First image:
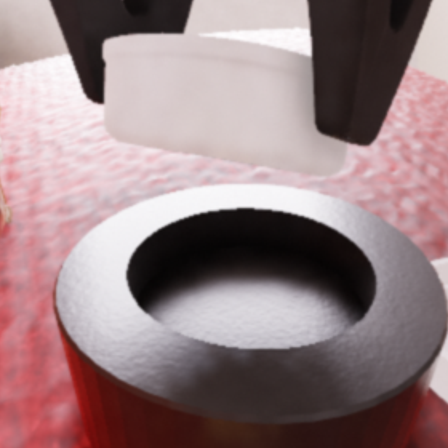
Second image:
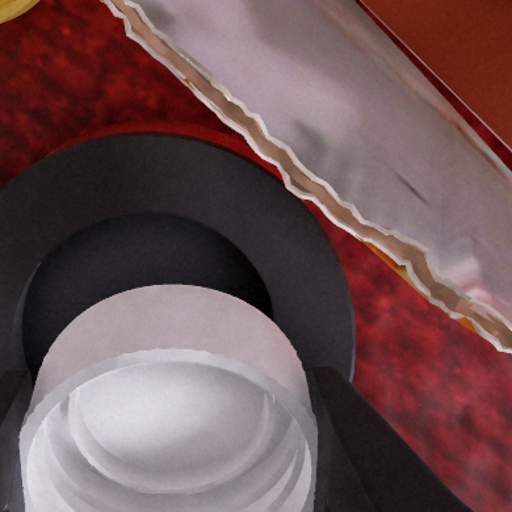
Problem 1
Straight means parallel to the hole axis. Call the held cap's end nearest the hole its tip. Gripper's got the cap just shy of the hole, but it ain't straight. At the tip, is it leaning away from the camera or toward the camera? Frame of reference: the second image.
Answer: Toward

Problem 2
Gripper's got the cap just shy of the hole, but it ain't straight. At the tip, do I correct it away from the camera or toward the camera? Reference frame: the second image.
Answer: Away

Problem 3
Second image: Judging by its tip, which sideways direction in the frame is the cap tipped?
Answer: Left

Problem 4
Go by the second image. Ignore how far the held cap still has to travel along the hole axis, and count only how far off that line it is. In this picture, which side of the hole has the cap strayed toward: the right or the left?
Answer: It has strayed toward the right.
